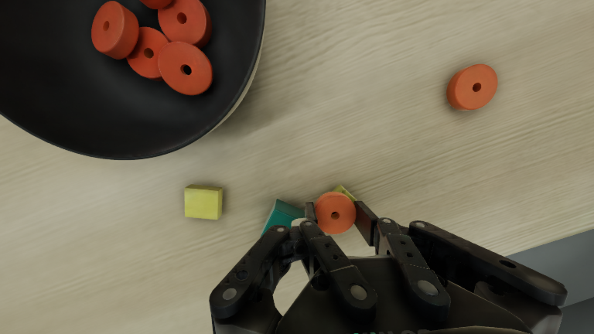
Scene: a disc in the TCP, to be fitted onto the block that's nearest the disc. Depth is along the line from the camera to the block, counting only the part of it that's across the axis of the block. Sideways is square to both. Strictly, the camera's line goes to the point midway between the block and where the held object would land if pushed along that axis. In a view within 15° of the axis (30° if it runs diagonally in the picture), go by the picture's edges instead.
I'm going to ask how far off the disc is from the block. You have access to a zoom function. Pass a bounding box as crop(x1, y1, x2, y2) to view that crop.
crop(290, 150, 400, 260)
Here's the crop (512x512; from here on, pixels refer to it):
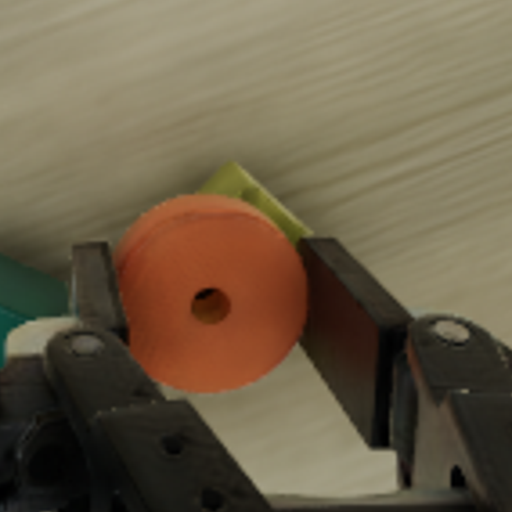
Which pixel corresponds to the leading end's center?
(200, 281)
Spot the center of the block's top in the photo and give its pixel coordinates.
(247, 286)
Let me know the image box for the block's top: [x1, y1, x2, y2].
[138, 182, 357, 384]
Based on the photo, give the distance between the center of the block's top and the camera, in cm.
18.2 cm
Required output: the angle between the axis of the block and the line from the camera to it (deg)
30.0°
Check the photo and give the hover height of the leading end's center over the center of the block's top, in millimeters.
3.6 mm
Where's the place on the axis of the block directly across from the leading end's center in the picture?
(252, 294)
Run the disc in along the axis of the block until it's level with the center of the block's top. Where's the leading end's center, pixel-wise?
(196, 273)
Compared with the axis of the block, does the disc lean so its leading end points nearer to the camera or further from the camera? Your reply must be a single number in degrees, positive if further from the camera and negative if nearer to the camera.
1.2
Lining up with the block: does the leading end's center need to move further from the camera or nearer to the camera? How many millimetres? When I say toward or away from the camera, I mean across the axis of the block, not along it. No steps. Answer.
further, 7.6 mm
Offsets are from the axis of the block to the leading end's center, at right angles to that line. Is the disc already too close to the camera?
Yes
